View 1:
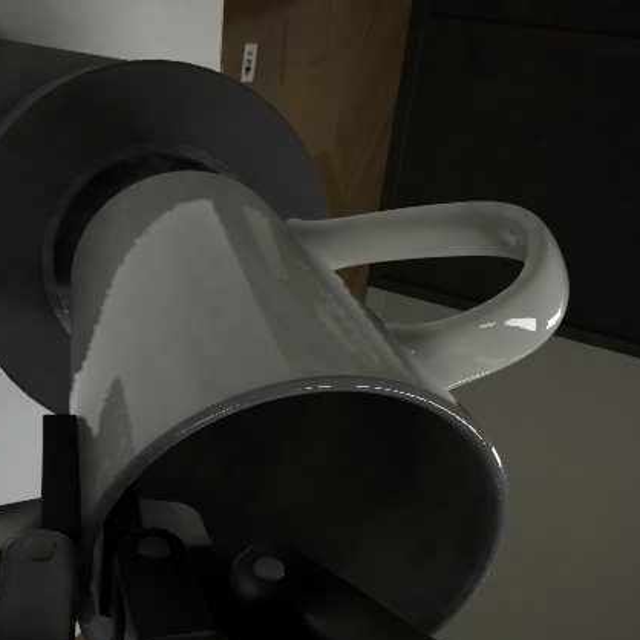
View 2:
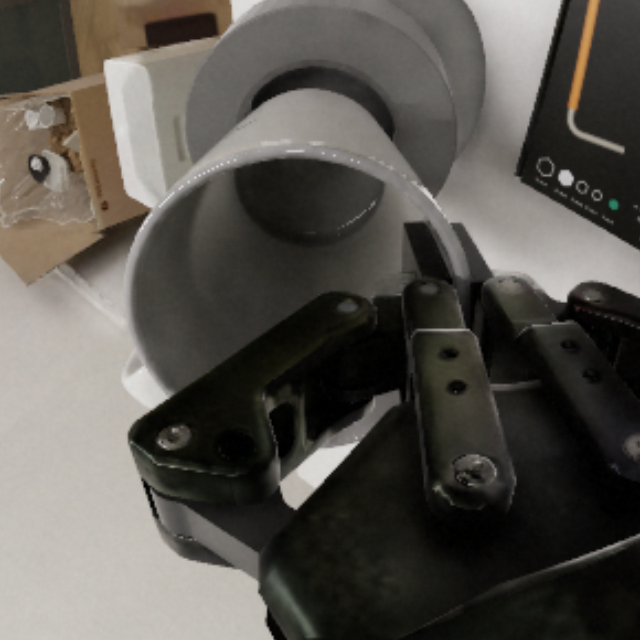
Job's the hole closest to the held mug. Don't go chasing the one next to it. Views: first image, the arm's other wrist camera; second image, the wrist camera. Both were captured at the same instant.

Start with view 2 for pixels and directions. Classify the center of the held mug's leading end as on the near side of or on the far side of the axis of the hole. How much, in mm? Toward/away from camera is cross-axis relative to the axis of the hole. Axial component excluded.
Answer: far side, 0.2 mm
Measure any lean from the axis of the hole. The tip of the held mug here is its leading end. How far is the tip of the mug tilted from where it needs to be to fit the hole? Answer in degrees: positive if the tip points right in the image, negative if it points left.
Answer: -2°
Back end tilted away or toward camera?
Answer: toward
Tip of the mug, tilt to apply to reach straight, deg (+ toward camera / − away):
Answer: 14°
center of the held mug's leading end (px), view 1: [182, 277]
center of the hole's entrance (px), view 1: [158, 260]
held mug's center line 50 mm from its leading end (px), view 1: [214, 358]
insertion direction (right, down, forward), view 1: [-0.30, -0.31, 0.90]
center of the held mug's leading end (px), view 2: [310, 168]
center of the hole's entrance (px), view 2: [318, 139]
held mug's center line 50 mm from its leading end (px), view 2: [306, 208]
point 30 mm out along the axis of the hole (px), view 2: [311, 170]
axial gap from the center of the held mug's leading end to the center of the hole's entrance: 28.0 mm
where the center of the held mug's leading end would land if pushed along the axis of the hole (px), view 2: [316, 139]
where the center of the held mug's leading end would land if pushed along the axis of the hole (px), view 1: [160, 260]
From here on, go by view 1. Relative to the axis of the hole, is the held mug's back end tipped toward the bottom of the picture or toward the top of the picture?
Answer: down
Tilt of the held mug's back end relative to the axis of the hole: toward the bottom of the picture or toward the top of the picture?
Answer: down
